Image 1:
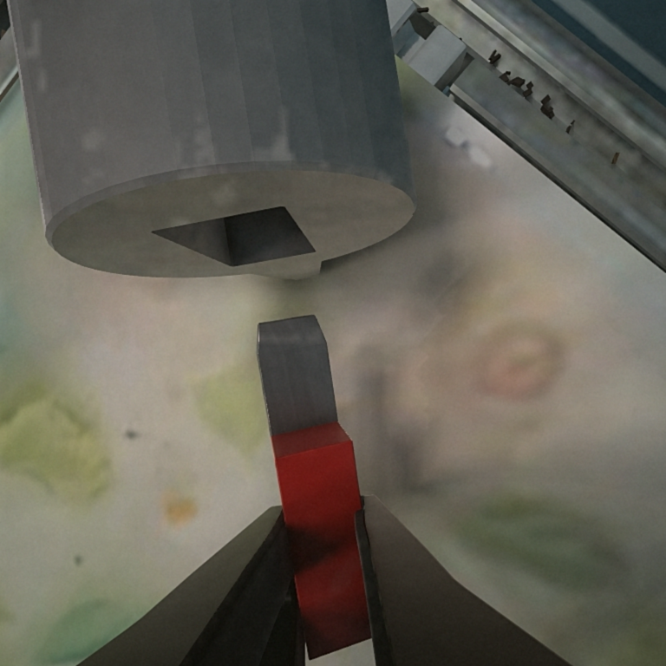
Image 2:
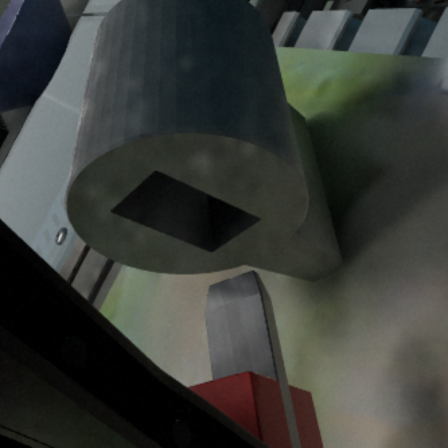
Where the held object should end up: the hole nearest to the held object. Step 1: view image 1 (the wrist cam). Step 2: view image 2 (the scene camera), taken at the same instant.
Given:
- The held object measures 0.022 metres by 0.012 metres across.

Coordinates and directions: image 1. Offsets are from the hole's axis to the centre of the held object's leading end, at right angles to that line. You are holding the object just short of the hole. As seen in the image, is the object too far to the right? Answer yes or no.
Yes

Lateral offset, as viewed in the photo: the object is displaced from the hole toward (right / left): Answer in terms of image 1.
Right

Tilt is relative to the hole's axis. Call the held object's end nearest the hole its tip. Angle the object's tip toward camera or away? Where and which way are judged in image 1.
away

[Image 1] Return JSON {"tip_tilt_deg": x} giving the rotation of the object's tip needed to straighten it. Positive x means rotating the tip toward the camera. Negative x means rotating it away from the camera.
{"tip_tilt_deg": -7}

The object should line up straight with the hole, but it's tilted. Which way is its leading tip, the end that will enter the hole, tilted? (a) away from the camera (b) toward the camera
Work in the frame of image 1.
b

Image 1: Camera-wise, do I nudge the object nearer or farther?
nearer
